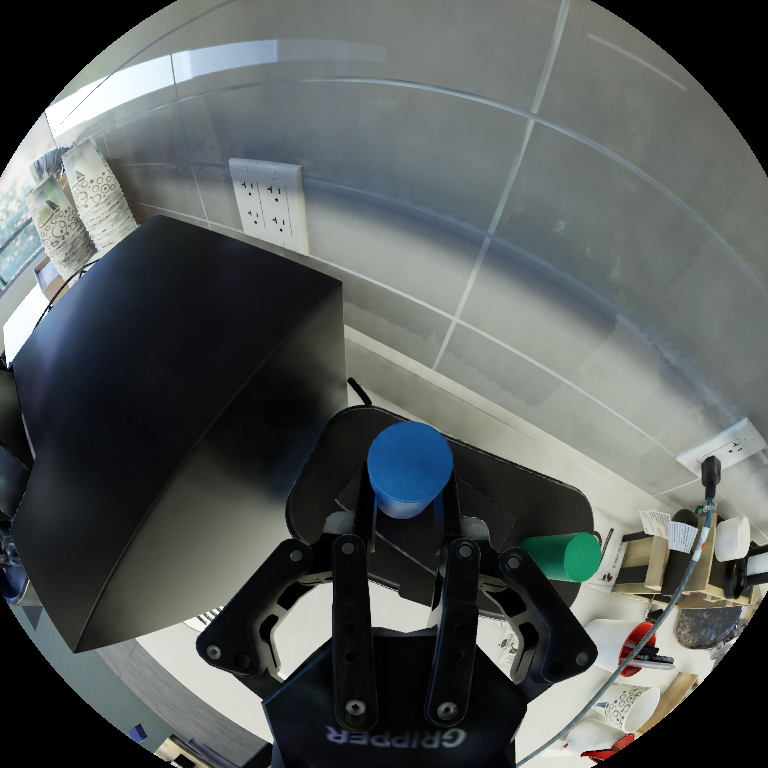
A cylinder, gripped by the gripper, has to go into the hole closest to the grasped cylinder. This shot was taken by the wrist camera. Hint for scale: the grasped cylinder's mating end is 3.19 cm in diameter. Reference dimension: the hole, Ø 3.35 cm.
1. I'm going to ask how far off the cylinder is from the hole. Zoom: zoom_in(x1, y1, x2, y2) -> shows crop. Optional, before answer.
zoom_in(330, 450, 450, 570)
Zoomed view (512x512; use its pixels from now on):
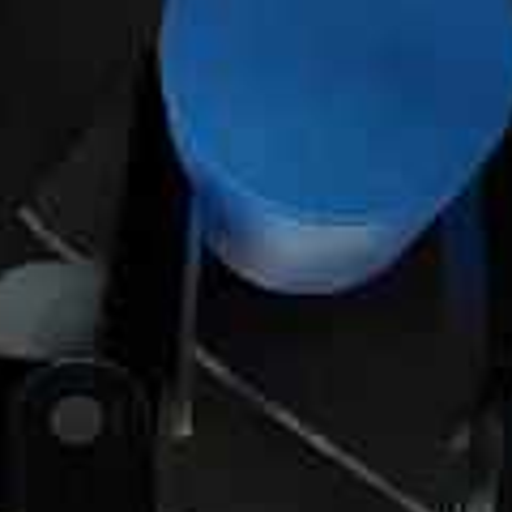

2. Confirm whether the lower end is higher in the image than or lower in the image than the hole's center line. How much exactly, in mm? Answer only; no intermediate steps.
Lower, 0.6 mm

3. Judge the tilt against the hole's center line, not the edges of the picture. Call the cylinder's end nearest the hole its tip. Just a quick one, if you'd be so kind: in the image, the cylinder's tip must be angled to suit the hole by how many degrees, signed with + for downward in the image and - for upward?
-2°

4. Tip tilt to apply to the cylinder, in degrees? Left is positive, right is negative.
+5°

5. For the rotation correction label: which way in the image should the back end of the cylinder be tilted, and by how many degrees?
Right, 5°
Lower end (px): [309, 176]
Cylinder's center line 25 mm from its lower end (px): [320, 136]
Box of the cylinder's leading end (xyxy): [187, 61, 430, 295]
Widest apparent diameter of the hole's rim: 248 px
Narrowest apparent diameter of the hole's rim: 240 px
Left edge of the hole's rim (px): [158, 177]
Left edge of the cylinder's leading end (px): [185, 177]
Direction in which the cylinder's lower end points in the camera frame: [0.01, 0.51, 0.86]
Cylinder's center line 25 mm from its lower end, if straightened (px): [340, 143]
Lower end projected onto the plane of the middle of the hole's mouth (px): [302, 183]
